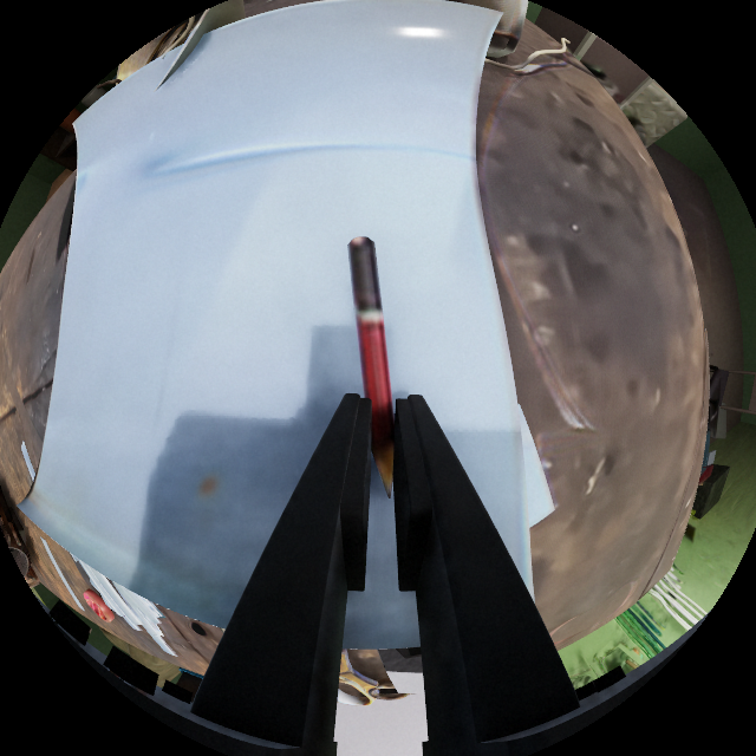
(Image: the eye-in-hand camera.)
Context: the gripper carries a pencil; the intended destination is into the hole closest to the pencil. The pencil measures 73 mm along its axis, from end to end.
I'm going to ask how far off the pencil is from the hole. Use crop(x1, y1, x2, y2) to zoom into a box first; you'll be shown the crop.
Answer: crop(250, 346, 660, 756)
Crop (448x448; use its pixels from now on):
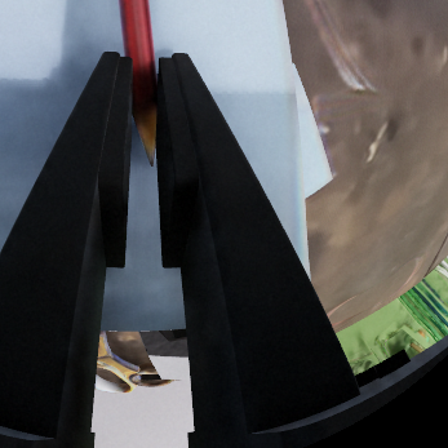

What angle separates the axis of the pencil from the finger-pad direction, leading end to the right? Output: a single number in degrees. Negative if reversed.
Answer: +8

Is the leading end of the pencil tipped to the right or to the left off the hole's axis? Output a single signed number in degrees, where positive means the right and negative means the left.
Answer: -6

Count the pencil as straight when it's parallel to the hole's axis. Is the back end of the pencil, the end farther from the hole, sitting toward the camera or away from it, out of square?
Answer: Toward the camera

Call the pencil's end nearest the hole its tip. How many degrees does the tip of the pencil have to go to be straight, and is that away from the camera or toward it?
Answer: 2°, toward the camera

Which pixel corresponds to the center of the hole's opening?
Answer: (177, 327)

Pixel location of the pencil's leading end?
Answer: (152, 166)

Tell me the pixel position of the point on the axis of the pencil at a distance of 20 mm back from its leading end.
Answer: (144, 96)

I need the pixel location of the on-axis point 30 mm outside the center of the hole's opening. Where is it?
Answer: (163, 287)

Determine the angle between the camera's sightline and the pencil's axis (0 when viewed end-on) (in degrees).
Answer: 60

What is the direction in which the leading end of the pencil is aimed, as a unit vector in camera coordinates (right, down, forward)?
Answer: [0.11, 0.99, 0.10]

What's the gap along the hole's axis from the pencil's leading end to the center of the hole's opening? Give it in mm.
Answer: 78 mm

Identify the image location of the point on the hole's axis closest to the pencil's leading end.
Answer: (130, 175)

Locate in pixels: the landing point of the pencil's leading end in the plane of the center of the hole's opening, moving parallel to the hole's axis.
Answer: (191, 320)
